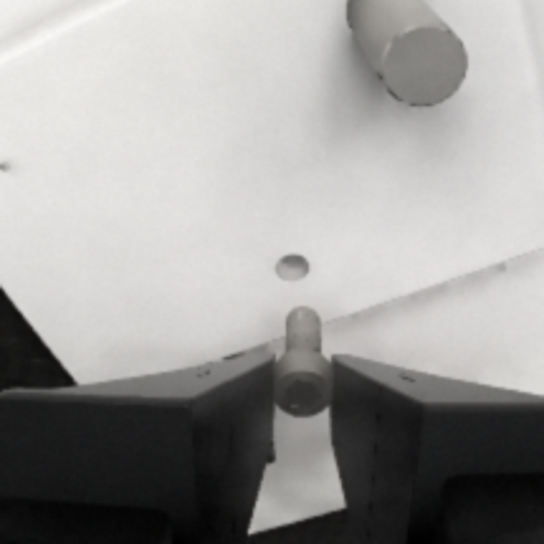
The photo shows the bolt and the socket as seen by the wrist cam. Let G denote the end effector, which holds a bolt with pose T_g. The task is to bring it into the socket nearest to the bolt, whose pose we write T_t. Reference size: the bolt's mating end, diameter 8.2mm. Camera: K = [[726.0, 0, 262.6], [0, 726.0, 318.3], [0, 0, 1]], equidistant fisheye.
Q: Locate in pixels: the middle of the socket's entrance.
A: [292, 268]

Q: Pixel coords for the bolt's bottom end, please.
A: [303, 320]

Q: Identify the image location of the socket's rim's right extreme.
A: [309, 265]

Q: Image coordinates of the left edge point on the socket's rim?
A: [275, 271]

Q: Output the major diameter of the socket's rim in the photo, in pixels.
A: 34 px

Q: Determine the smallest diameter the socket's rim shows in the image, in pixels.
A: 27 px

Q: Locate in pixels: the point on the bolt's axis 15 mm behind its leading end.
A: [303, 357]

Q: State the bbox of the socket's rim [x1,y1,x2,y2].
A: [275, 255, 309, 282]

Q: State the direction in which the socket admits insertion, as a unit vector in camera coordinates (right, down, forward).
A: [-0.06, -0.65, 0.76]

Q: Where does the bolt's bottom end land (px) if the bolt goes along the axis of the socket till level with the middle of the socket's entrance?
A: [294, 263]

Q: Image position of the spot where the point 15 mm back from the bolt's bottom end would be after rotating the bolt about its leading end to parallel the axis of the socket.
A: [310, 364]

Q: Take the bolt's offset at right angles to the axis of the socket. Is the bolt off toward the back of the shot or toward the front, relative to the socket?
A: Toward the front

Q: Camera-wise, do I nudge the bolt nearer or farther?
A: farther

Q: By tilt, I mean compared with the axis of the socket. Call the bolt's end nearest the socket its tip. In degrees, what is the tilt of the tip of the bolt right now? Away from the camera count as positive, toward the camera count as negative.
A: +8°

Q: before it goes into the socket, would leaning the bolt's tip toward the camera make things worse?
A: no
